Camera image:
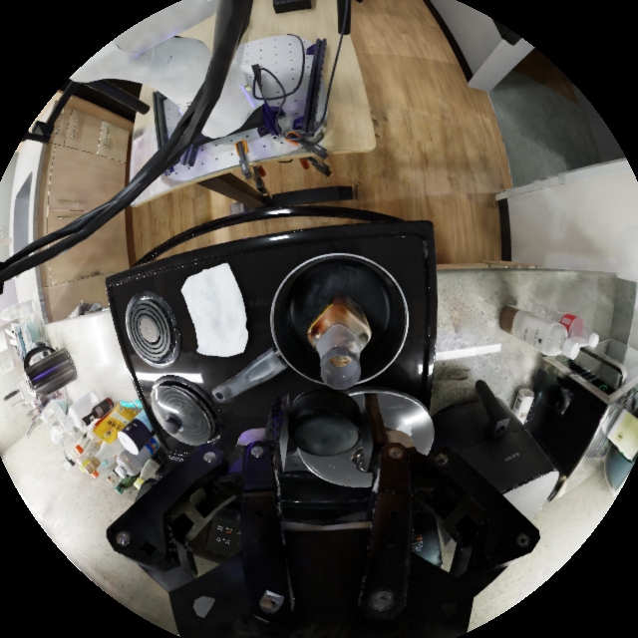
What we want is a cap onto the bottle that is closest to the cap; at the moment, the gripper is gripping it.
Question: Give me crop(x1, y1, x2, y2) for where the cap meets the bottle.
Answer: crop(230, 280, 410, 460)
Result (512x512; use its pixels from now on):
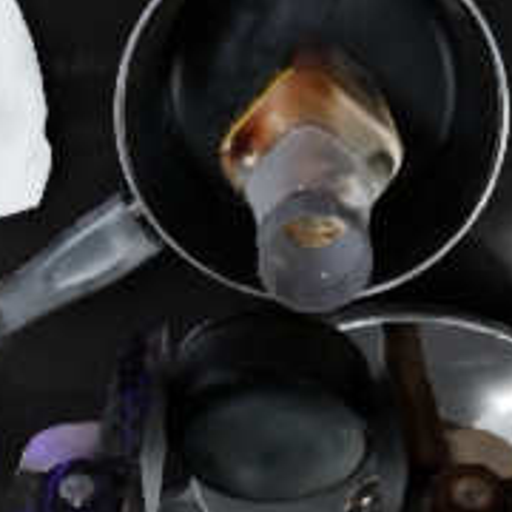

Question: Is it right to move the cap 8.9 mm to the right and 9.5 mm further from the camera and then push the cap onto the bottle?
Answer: No. Tilt the cap's back end 5 degrees nearer to the camera, pivoting on its leading end. Then make that move, and push it straight on.

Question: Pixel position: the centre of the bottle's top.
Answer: [314, 263]

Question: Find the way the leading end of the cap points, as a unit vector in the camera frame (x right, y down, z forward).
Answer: [0.05, -0.34, 0.94]

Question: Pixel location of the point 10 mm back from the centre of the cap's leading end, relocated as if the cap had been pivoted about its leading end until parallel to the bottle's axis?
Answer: [271, 409]

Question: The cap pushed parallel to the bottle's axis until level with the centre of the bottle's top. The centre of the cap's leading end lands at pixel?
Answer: [285, 234]

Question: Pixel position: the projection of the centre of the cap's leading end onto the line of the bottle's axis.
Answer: [315, 414]
